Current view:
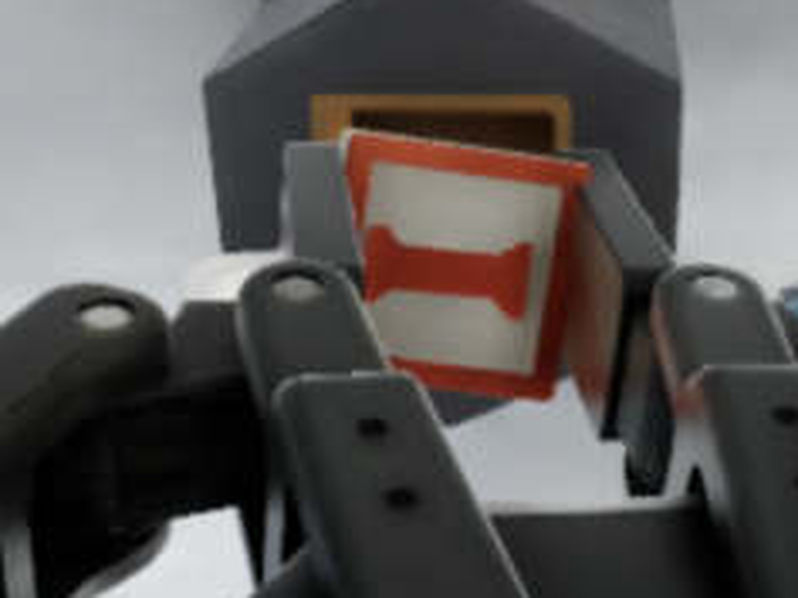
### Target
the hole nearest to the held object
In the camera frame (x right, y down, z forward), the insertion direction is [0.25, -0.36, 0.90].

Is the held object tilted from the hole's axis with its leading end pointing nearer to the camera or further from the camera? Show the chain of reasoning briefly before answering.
Leading end at (429, 245)
30 mm back along its center line: (453, 265)
If it were straight, that would be at (398, 361)
The difference has a component of 92.1 px nearer to the camera
At about 6.87 px/mm, that's 92.1 / 6.87 = 13.4 mm
Its rear end leans asin(13.4 / 30) = 27° that way, so its leading end points further from the camera
Answer: further
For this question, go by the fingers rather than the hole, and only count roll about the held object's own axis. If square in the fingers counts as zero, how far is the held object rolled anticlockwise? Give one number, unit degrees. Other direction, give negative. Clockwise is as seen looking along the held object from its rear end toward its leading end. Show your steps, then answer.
Across its leading end, its midline runs from (413, 348) to (445, 142)
Square in the fingers, that would run from (426, 349) to (432, 141)
So it's rolled about 7° clockwise
Answer: -7
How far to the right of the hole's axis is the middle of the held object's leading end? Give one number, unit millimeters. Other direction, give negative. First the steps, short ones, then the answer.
Leading end at (429, 245), hole at (441, 212)
Gap along the axis ≈ 10.5 mm
Pushed straight in, it lands at (438, 212)
Its miss has a component of 3.2 px to the left
Scale that way ≈ 6.63 px/mm
Offset = 3.2 / 6.63 = 0.5 mm
Answer: -0.5
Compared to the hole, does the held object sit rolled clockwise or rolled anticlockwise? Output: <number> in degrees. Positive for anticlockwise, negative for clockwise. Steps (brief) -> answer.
Across its leading end, its midline runs from (413, 348) to (445, 142)
Matched to the hole, that would run from (432, 348) to (426, 141)
So it's rolled about 10° clockwise
Answer: -10
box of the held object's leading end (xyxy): [308, 127, 548, 361]
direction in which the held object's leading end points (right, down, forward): [0.04, 0.06, 1.00]
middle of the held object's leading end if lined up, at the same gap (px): (433, 245)
